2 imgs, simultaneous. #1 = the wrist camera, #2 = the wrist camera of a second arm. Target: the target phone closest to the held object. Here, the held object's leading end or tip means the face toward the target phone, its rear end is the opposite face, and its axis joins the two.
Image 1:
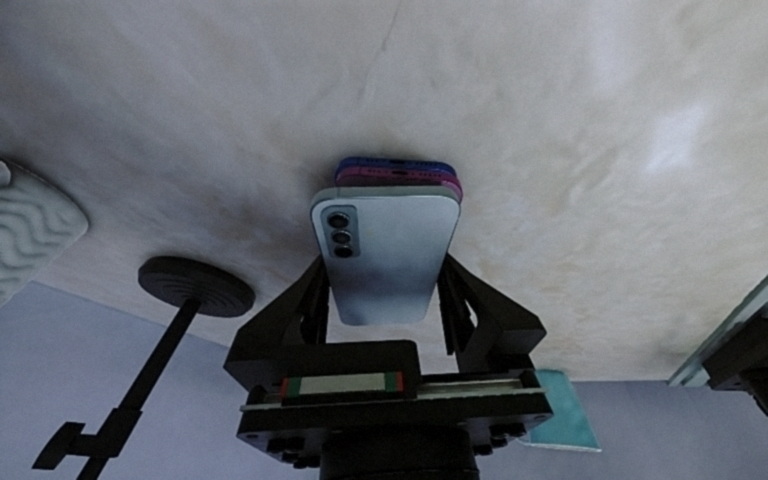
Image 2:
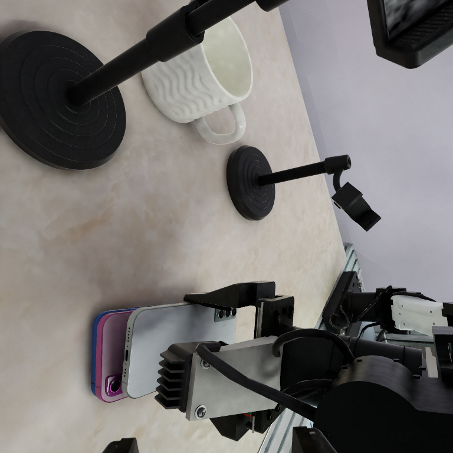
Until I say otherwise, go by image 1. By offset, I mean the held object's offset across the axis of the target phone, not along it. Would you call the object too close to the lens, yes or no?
Yes
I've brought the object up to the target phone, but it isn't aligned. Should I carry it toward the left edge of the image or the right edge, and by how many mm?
The right edge, 5.6 mm
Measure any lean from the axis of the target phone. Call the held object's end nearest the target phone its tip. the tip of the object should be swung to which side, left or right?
right
